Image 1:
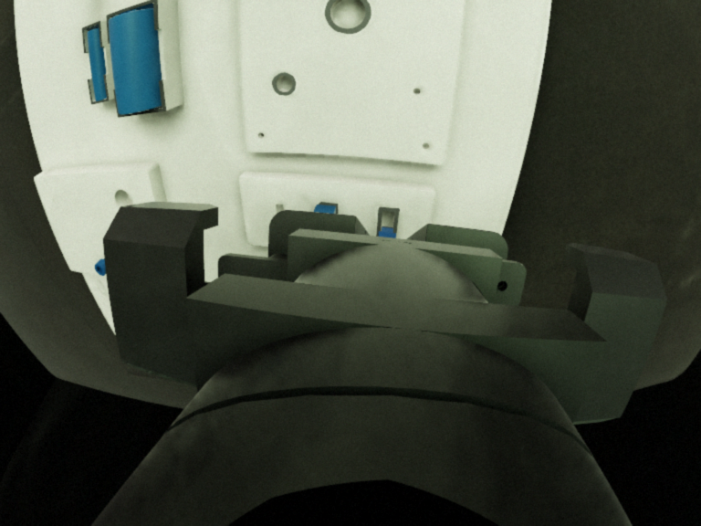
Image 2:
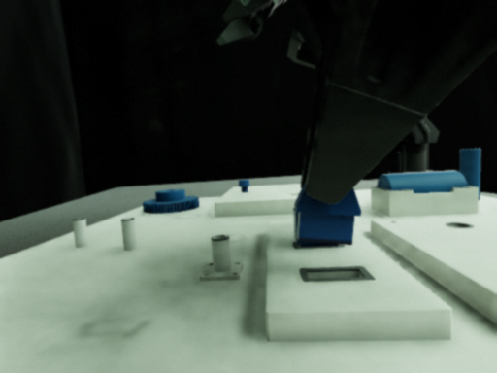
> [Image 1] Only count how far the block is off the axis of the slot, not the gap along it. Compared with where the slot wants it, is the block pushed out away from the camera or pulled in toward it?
Pushed out

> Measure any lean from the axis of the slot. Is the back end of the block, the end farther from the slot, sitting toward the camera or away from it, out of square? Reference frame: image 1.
Toward the camera

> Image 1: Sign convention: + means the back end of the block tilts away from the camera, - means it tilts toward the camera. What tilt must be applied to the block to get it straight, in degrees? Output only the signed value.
+6

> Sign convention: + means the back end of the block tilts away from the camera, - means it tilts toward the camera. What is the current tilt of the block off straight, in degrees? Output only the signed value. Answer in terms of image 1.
-6
